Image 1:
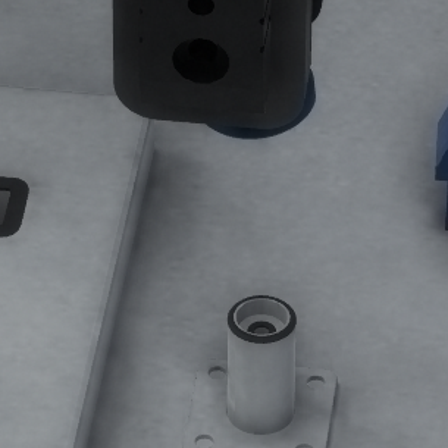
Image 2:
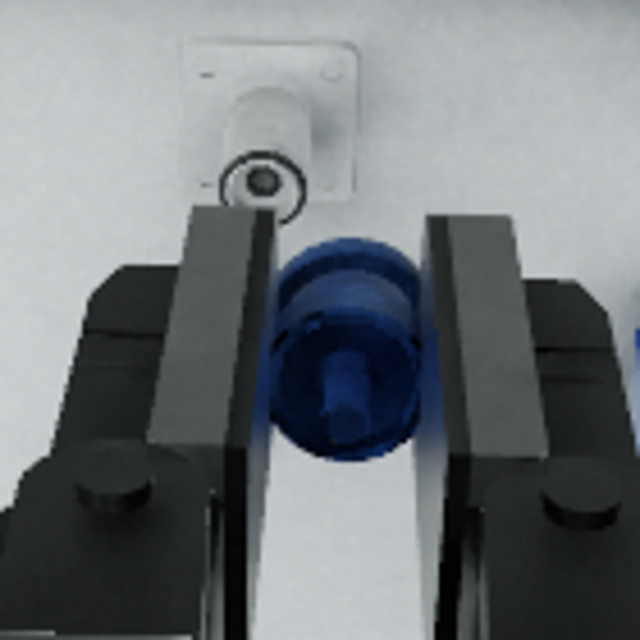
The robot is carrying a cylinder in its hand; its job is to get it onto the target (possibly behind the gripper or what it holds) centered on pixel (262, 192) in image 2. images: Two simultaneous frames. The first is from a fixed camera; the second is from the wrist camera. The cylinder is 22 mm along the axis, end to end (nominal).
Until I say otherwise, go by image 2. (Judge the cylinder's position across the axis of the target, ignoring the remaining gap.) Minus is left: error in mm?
8.2 mm

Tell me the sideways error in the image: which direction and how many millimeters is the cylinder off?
Right, 8.2 mm

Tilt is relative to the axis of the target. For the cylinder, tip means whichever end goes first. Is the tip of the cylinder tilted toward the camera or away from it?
away

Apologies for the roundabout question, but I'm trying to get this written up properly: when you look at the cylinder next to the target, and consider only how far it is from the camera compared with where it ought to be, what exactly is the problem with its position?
It's too close to the camera
